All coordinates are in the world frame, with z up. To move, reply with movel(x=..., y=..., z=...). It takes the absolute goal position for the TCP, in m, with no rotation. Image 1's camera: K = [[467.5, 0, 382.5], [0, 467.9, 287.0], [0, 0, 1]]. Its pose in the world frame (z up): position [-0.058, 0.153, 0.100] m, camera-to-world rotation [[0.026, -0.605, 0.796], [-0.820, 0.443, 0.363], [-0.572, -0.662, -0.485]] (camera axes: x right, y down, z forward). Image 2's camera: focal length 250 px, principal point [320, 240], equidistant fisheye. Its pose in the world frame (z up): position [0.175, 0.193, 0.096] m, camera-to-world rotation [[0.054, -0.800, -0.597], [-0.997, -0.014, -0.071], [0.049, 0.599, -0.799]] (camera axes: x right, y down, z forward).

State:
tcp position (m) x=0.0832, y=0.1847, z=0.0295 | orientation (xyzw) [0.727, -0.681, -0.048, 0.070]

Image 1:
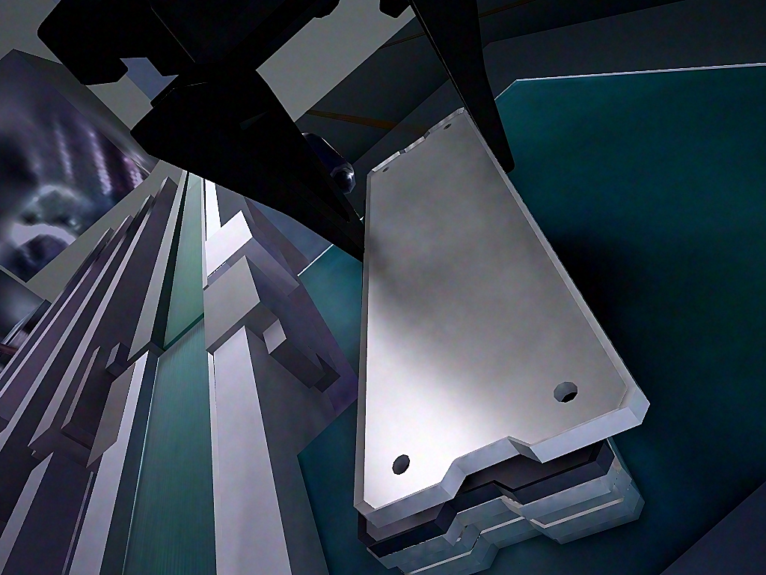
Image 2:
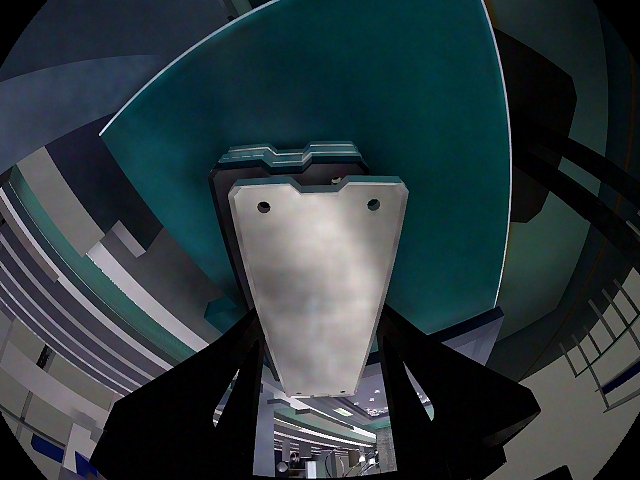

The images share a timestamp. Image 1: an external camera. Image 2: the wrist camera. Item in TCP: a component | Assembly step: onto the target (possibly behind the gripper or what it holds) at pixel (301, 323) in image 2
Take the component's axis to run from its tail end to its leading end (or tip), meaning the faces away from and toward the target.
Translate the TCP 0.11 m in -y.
movel(x=0.0832, y=0.0747, z=0.0295)
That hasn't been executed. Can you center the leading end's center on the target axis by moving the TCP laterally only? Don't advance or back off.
movel(x=0.0849, y=0.1941, z=0.0295)
